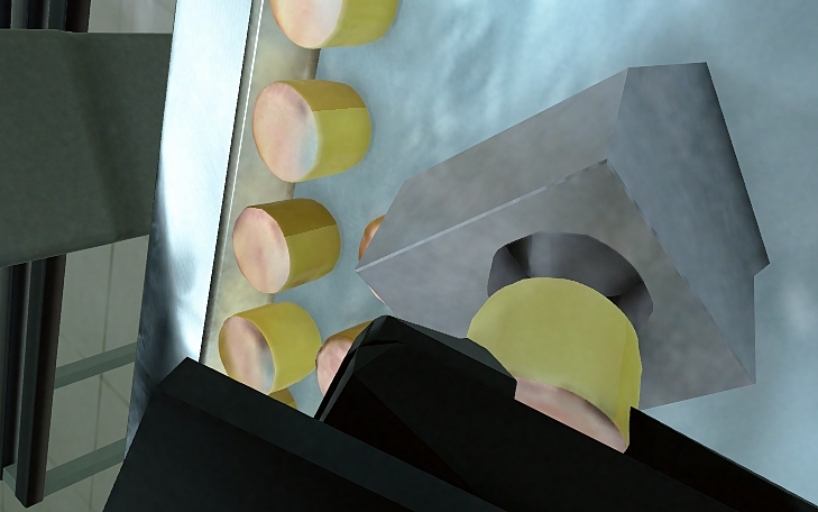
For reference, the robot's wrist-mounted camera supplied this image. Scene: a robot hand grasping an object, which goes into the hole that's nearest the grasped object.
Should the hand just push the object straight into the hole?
Yes. It's lined up and straight, so slide it straight in.
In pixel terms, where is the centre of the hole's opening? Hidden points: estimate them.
(567, 294)
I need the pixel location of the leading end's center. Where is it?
(559, 327)
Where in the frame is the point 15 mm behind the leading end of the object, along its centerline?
(547, 376)
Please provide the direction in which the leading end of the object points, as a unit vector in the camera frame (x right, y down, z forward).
[0.24, -0.65, 0.73]
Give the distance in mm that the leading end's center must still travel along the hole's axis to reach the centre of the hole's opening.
11 mm
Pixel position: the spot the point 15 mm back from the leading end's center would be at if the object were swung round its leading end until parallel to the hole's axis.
(547, 376)
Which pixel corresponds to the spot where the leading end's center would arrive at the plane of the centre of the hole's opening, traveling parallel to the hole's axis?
(567, 295)
